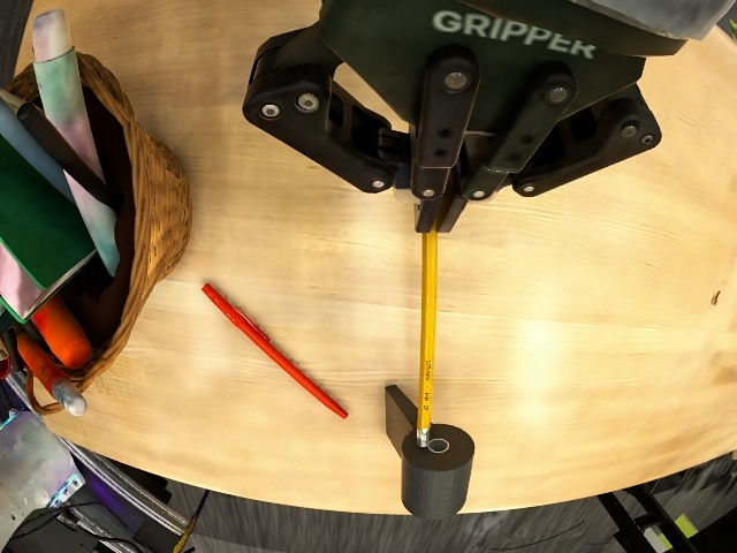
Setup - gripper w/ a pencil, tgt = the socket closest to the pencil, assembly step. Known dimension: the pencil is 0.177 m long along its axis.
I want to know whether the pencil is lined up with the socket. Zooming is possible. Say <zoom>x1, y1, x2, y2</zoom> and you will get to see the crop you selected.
<zoom>380, 360, 500, 480</zoom>
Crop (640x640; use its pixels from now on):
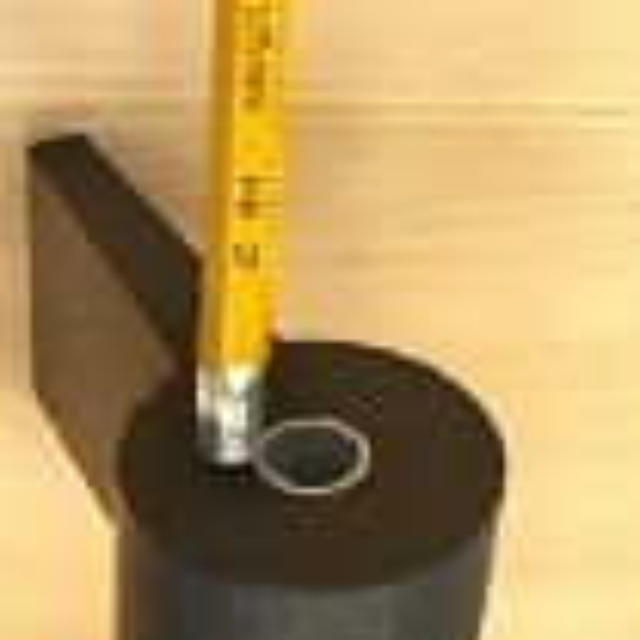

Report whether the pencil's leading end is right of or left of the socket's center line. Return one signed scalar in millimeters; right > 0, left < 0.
-9.7

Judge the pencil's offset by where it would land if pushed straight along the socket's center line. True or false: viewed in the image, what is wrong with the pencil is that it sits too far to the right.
False

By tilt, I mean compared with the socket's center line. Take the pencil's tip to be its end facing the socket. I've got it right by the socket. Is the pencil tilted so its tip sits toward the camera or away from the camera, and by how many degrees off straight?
Tip toward the camera, 2°
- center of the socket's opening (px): (312, 454)
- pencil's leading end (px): (228, 442)
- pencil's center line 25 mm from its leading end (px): (239, 270)
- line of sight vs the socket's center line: 48 deg
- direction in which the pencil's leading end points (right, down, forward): [0.02, 0.98, 0.22]
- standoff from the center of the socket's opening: 1.8 mm
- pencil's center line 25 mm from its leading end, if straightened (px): (235, 275)
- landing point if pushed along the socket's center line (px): (228, 454)
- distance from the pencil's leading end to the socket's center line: 9.7 mm
